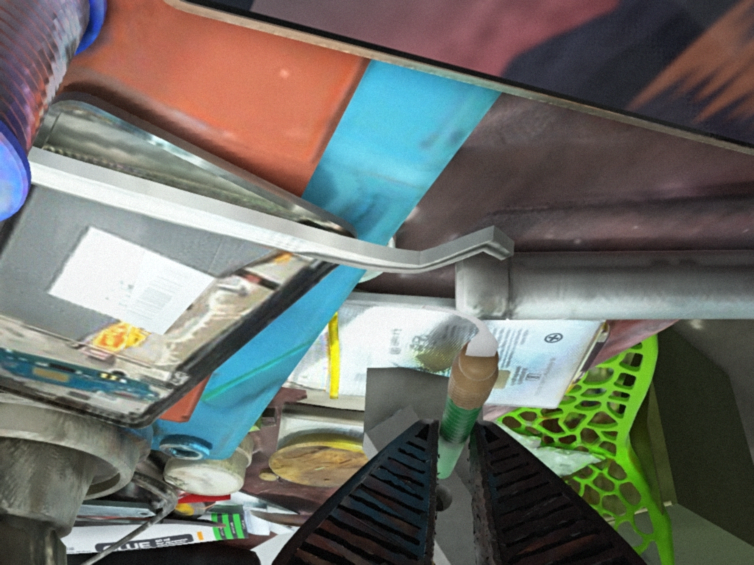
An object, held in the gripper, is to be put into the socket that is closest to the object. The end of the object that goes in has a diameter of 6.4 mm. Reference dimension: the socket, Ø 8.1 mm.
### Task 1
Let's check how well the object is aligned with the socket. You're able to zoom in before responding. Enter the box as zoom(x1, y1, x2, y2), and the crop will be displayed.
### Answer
zoom(350, 400, 500, 550)
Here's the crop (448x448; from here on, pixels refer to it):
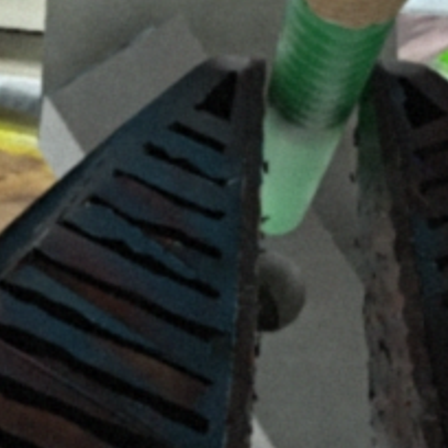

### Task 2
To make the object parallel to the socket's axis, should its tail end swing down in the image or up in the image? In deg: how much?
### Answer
up, 3.0°

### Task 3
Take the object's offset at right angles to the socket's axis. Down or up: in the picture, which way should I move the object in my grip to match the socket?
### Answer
down

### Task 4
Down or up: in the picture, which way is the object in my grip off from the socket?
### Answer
up

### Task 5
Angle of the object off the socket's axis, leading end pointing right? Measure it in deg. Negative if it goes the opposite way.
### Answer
+4.9

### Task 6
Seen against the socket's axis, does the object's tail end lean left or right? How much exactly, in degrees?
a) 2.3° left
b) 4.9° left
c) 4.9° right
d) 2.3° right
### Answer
b

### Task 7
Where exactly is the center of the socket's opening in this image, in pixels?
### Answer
[266, 290]

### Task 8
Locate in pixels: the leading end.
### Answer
[275, 203]

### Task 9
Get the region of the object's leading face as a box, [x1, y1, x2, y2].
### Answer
[243, 171, 306, 235]

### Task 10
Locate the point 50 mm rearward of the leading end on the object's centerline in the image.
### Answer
[298, 130]

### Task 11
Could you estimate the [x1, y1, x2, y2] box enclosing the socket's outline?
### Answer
[226, 249, 306, 331]

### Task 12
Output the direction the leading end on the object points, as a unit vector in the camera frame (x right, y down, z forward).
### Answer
[0.04, 0.35, 0.93]

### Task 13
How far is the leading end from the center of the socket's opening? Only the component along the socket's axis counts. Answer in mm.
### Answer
Unclear from nearly end-on: roughly 0 to 8 mm. A side view would help.

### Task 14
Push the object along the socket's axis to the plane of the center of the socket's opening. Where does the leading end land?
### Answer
[269, 211]

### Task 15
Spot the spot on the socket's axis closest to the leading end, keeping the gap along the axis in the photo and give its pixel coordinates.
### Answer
[272, 283]
